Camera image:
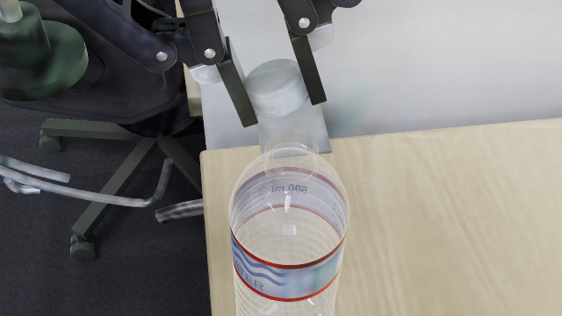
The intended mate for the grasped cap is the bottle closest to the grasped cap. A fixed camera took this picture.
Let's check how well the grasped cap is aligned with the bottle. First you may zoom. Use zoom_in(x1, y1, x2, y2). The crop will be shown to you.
zoom_in(200, 50, 350, 200)
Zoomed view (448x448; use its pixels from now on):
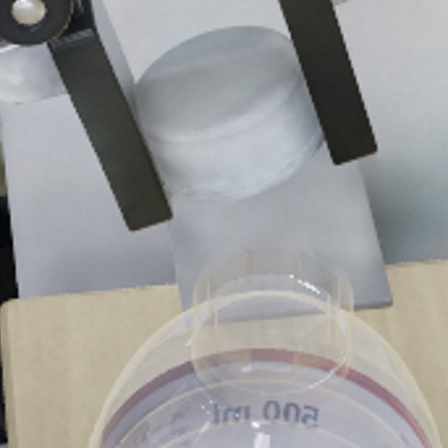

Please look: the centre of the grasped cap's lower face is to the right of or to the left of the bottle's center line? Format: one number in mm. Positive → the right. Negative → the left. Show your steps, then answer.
Lower end at [237, 140], bottle at [273, 297]
Gap along the axis ≈ 21.1 mm
Pushed straight on, it lands at [235, 234]
Its miss has a component of 39.5 px to the left
Scale that way ≈ 6.29 px/mm
Offset = 39.5 / 6.29 = 6.3 mm
Final answer: -6.3

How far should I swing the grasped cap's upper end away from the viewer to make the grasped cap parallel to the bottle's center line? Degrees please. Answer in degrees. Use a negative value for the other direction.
-7

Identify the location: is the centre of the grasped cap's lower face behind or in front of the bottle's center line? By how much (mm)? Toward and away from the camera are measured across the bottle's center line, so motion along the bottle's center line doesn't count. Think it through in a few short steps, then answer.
Lower end at [237, 140], bottle at [273, 297]
Gap along the axis ≈ 21.1 mm
Pushed straight on, it lands at [235, 234]
Its miss has a component of 61.8 px away from the viewer
Scale that way ≈ 4.7 px/mm
Offset = 61.8 / 4.7 = 13.1 mm
Final answer: behind, 13.1 mm
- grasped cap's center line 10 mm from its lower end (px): [218, 89]
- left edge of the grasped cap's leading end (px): [147, 160]
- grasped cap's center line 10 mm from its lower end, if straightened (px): [238, 92]
